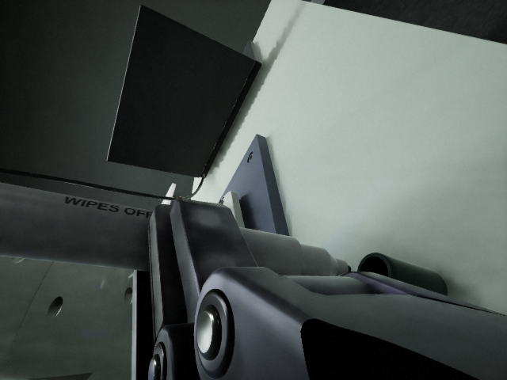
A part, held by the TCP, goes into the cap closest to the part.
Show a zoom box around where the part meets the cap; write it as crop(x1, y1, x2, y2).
crop(260, 210, 410, 360)
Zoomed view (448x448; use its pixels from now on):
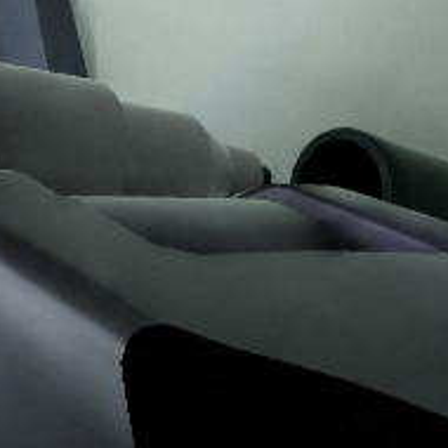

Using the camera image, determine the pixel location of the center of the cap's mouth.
(337,191)

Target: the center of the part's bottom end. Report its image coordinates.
(266,178)

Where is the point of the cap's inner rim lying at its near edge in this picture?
(381,203)

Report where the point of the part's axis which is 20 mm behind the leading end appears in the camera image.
(151,161)

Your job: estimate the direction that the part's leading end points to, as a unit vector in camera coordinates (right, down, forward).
[0.89, 0.23, 0.40]

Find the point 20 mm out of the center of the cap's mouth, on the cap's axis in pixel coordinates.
(219,158)

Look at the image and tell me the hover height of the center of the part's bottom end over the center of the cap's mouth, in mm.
6.5

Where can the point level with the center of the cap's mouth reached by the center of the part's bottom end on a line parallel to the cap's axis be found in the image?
(302,188)

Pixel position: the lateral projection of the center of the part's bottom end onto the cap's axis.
(300,181)

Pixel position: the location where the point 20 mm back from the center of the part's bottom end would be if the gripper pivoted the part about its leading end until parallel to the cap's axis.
(148,146)

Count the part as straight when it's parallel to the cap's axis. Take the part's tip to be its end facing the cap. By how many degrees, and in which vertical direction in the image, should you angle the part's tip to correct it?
5° down

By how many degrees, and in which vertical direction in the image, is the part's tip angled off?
5° up

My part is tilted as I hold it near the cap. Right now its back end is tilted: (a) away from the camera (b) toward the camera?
b

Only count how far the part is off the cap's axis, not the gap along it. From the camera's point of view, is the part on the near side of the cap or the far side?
The far side.
